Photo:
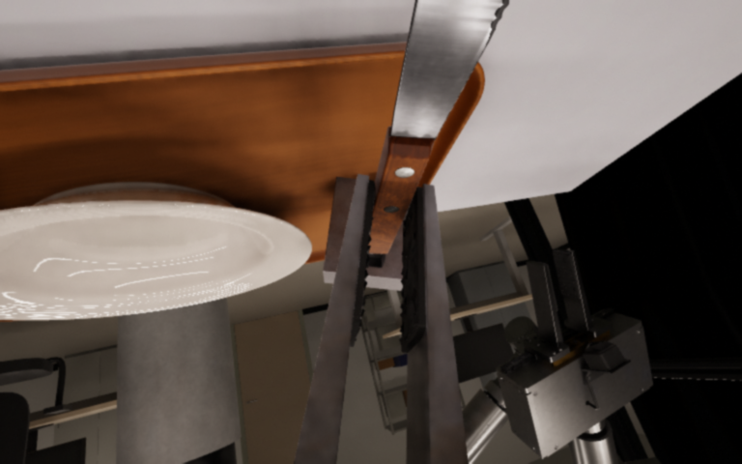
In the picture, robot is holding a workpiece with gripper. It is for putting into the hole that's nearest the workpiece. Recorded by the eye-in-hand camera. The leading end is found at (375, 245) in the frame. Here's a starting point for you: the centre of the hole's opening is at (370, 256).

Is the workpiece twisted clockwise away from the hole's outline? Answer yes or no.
No
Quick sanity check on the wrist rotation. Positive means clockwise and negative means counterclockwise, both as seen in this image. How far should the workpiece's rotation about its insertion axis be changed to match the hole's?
5°
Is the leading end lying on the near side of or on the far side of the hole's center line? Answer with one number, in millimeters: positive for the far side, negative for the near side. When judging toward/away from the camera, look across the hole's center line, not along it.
-2
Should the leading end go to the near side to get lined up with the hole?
No
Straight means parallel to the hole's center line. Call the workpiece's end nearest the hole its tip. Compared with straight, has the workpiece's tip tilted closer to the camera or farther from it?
Farther from the camera.
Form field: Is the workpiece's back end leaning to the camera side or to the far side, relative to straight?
The back end leans 2° to the camera side.
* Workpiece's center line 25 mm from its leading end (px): (380, 230)
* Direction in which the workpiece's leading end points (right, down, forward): [-0.09, 0.34, 0.94]
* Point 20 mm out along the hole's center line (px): (374, 246)
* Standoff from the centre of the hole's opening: 29 mm
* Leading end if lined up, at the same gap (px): (376, 241)
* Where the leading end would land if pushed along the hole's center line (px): (370, 260)
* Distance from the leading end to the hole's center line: 2 mm
